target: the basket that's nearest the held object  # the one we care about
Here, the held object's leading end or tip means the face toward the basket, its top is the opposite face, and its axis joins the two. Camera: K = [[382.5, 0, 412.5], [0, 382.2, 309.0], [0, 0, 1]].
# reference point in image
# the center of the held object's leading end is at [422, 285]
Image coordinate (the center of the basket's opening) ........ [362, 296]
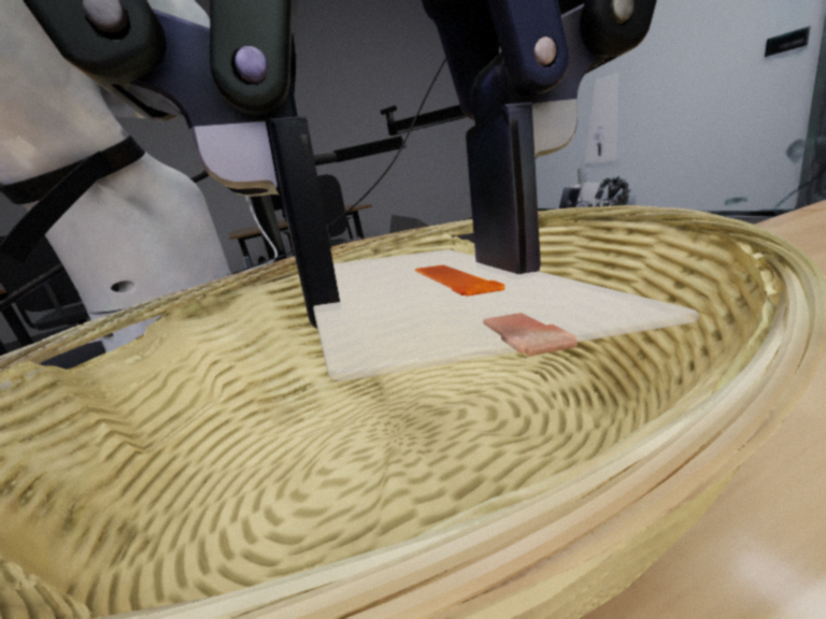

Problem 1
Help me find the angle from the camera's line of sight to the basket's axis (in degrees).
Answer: 73 degrees
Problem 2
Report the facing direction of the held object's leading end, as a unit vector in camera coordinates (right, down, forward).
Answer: [0.08, 0.96, 0.27]
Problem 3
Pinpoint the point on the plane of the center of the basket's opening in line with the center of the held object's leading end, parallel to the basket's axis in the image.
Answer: [427, 312]
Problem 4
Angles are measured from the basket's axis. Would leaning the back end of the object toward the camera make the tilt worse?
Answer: No
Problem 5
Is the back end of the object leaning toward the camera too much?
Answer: No
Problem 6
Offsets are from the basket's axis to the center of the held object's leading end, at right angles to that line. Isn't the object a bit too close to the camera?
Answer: Yes
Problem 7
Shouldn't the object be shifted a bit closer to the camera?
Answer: No
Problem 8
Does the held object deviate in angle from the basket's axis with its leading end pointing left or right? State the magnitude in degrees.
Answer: Left, 7 degrees
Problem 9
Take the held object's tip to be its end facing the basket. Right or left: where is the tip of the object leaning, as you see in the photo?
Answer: left
